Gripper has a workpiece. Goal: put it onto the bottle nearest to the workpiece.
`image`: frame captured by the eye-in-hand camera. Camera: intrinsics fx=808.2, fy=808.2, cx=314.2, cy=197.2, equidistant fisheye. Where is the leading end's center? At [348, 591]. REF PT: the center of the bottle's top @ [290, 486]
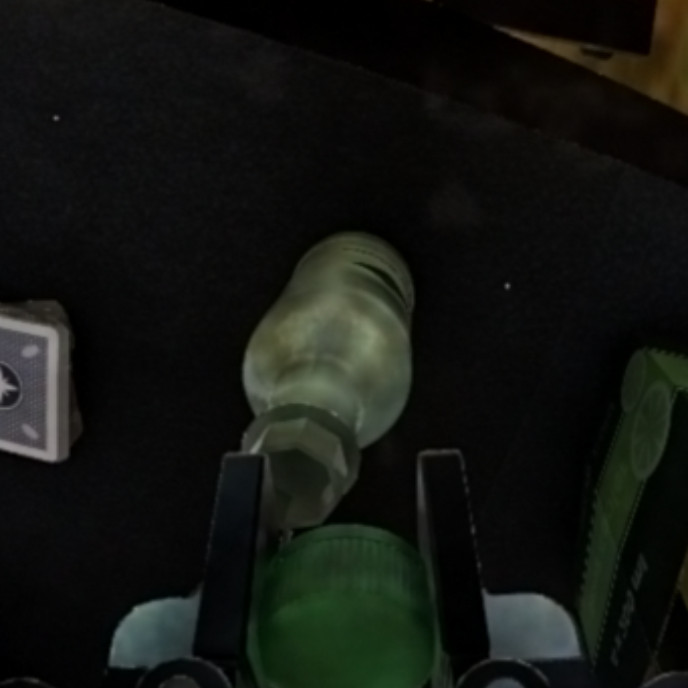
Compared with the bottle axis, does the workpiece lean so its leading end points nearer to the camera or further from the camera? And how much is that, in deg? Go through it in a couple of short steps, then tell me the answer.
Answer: Leading end at [348, 591]
10 mm back along its center line: [346, 632]
If it were straight, that would be at [341, 630]
The difference has a component of 1.3 px further from the camera
At about 5.2 px/mm, that's 1.3 / 5.2 = 0.2 mm
Its tail end leans asin(0.2 / 10) = 1° that way, so its leading end points nearer to the camera
Final answer: Nearer, 1°

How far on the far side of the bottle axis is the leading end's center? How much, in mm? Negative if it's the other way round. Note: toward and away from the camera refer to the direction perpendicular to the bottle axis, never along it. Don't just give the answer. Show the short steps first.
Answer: Leading end at [348, 591], bottle at [290, 486]
Gap along the axis ≈ 41.2 mm
Pushed straight on, it lands at [366, 472]
Its miss has a component of 31.1 px nearer to the camera
Scale that way ≈ 4.27 px/mm
Offset = 31.1 / 4.27 = 7.3 mm
Final answer: -7.3

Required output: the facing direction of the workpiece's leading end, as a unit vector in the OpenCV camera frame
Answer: [0.06, -0.18, 0.98]

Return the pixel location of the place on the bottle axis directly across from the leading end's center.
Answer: [250, 605]

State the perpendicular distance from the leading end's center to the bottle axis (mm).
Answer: 16.0 mm
